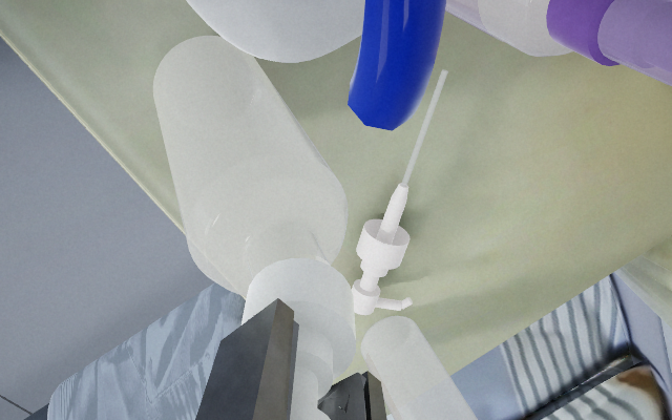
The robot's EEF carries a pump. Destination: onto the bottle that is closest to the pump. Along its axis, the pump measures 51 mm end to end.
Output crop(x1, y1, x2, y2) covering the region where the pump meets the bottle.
crop(220, 180, 420, 380)
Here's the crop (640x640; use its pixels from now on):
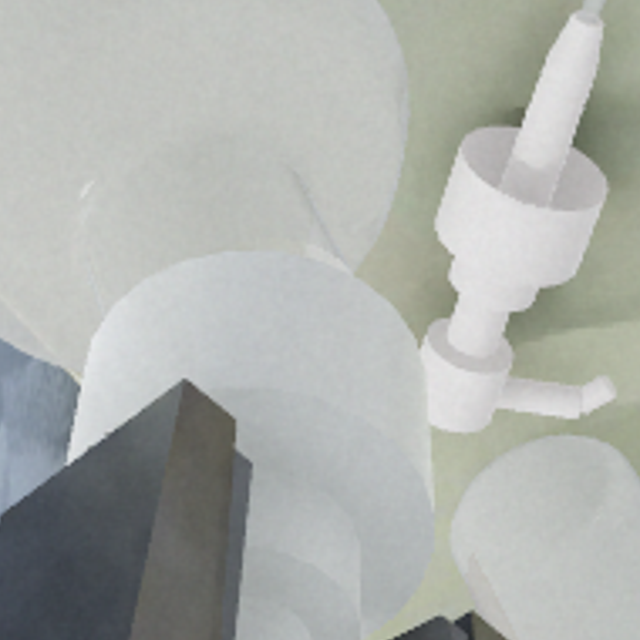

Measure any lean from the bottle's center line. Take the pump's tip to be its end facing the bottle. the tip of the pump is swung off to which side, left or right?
right

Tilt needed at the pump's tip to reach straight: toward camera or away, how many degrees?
Toward, 8°

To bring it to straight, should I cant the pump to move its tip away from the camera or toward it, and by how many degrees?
Tip toward the camera, 8°

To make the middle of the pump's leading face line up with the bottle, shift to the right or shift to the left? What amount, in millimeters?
0.6 mm right

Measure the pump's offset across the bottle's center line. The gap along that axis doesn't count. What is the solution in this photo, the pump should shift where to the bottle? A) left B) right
B

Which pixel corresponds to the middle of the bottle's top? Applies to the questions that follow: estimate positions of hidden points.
(199, 236)

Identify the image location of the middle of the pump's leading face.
(256, 386)

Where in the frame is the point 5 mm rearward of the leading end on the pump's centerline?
(251, 431)

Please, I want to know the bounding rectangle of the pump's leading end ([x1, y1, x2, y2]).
[85, 248, 426, 511]

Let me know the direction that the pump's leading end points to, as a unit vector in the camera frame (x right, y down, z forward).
[0.02, -0.52, 0.86]

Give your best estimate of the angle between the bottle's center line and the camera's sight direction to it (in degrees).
40

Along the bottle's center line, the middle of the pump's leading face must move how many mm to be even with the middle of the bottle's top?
18.6 mm

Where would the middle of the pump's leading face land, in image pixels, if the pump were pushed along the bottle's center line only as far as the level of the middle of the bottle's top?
(191, 238)
